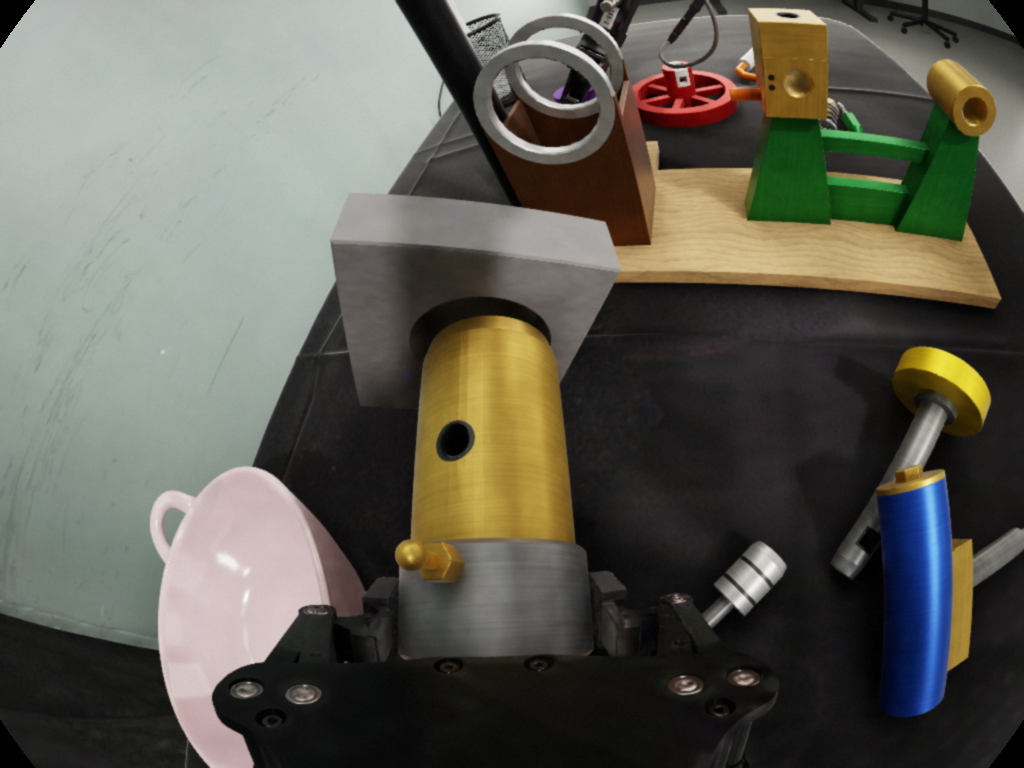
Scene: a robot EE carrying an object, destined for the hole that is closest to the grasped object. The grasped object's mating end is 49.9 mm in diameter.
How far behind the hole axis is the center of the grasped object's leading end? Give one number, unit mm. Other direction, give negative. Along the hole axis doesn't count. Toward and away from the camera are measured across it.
5.1
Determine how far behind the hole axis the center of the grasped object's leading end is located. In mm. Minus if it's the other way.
5.1
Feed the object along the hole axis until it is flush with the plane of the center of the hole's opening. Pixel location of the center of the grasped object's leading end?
[489, 353]
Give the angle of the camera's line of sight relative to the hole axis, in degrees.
53
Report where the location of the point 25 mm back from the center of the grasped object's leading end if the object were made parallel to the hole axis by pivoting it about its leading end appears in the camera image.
[491, 413]
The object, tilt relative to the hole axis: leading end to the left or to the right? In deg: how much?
1° right
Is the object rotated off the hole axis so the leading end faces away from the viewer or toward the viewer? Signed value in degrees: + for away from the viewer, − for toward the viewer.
1
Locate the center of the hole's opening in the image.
[480, 345]
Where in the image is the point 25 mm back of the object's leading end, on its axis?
[490, 413]
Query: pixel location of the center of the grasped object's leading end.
[489, 355]
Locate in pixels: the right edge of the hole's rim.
[550, 344]
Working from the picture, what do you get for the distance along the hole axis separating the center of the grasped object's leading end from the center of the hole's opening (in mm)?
1.0
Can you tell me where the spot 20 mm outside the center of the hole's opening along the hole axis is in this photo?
[480, 391]
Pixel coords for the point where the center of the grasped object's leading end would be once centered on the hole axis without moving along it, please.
[480, 347]
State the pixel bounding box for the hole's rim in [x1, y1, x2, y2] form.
[409, 296, 551, 383]
